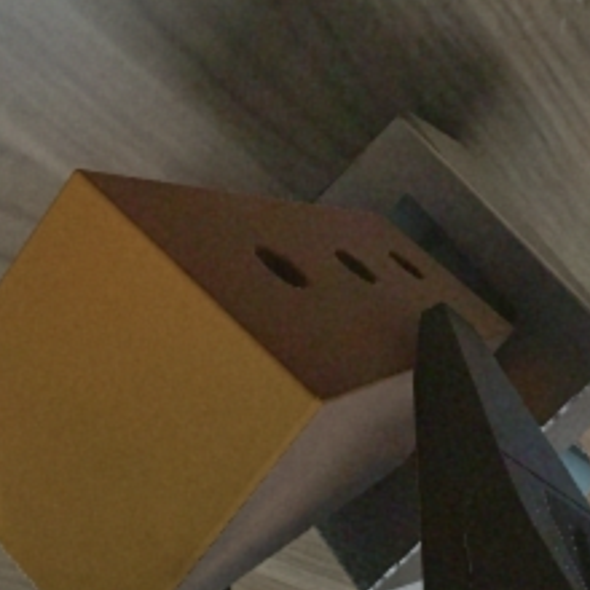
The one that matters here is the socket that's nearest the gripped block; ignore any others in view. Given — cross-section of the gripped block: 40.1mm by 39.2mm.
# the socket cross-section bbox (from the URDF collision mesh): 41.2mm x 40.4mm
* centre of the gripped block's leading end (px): [391, 338]
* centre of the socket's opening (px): [398, 311]
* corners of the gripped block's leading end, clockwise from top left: [381, 213], [515, 328], [401, 465], [278, 348]
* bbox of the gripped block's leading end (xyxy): [278, 213, 515, 465]
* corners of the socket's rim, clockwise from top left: [407, 191], [519, 311], [388, 438], [289, 311]
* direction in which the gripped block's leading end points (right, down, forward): [0.32, 0.01, 0.95]
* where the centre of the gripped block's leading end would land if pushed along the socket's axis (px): [402, 342]
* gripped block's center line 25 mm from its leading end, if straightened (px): [341, 322]
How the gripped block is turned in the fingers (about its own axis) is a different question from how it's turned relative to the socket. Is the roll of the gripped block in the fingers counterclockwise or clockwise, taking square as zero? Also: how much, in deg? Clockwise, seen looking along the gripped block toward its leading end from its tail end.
25 degrees counterclockwise
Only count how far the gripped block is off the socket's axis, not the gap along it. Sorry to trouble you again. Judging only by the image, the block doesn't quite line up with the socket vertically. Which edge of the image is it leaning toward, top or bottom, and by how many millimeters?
Bottom, 6.3 mm
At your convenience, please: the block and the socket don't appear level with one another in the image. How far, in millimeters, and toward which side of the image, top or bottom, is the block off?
Toward the bottom, 6.3 mm
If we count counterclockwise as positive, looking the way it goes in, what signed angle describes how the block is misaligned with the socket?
5°
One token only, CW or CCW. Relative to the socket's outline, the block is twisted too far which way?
CCW
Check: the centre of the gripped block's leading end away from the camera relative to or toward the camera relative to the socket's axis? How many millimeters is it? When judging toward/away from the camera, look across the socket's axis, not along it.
3.7 mm toward
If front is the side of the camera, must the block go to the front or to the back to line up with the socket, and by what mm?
To the back, 3.7 mm.
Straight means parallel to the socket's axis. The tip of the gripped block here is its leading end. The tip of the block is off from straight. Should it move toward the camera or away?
toward
